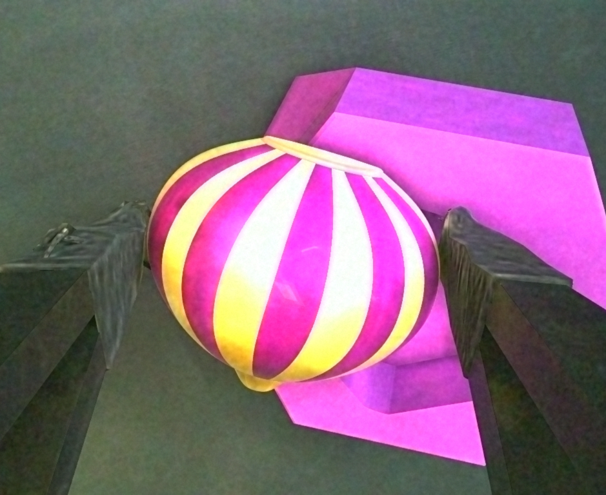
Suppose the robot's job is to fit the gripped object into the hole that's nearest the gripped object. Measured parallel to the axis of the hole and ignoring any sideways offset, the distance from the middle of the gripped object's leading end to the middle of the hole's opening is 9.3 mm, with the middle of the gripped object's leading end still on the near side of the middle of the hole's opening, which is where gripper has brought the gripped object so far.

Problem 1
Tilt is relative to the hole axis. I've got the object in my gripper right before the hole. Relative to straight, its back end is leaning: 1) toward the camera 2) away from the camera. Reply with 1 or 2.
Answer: 1
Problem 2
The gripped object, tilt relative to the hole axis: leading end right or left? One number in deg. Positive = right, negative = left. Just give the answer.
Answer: -9
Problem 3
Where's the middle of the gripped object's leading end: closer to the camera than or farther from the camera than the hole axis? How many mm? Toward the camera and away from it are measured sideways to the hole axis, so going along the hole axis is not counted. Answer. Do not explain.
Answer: 12.3 mm closer
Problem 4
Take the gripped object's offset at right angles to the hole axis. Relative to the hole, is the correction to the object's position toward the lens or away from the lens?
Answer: Away from the lens
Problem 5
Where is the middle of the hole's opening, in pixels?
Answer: [418, 312]
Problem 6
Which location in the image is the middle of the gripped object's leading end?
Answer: [293, 255]
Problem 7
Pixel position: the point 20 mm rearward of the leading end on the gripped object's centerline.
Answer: [293, 288]
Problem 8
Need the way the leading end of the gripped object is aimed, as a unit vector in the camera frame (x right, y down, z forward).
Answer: [-0.03, -0.27, 0.96]
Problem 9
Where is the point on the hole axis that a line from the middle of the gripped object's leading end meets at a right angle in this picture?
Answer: [415, 339]
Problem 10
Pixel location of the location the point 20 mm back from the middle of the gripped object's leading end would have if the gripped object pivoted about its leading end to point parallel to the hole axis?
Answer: [268, 314]
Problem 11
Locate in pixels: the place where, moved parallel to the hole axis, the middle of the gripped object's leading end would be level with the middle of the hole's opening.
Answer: [303, 233]
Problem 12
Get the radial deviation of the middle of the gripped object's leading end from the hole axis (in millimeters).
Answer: 30.4
